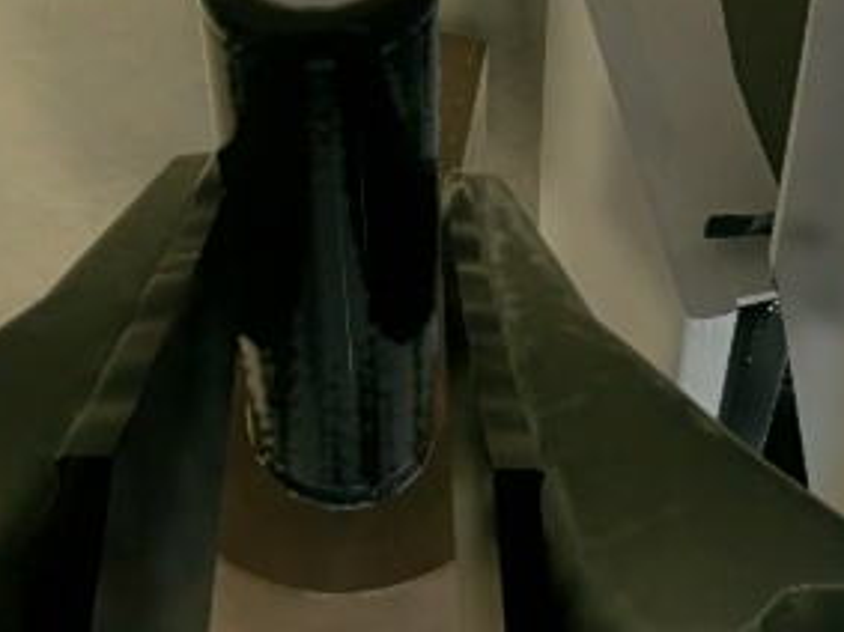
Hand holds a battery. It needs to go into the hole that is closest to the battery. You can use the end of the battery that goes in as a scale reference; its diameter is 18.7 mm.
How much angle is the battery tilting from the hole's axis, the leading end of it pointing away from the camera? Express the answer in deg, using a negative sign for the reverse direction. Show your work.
If it were straight, the battery would be seen about 31° from end-on
It's seen about 32° from end-on
Its back end leans 32 - 31 = 1° further from the camera, so its leading end points nearer to the camera
Answer: -1

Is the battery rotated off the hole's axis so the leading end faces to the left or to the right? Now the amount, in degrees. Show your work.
Leading end at [344, 429]
50 mm back along its center line: [326, 86]
If it were straight, that would be at [317, 97]
The difference has a component of 10.0 px to the right
At about 12.45 px/mm, that's 10.0 / 12.45 = 0.8 mm
Its back end leans asin(0.8 / 50) = 1° that way, so its leading end points to the left
Answer: 1° left

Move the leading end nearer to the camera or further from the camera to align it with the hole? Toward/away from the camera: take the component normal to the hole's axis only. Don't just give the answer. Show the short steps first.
Leading end at [344, 429], hole at [345, 405]
Gap along the axis ≈ 10.5 mm
Pushed straight in, it lands at [348, 482]
Its miss has a component of 76.4 px nearer to the camera
Scale that way ≈ 8.48 px/mm
Offset = 76.4 / 8.48 = 9.0 mm
Answer: further

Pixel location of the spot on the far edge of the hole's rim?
[338, 320]

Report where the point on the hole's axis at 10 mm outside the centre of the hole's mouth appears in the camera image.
[341, 354]

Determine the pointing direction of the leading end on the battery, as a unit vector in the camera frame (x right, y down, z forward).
[0.01, 0.76, 0.65]

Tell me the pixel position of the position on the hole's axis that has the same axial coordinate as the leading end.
[341, 351]

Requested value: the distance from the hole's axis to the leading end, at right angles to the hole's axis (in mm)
9.0
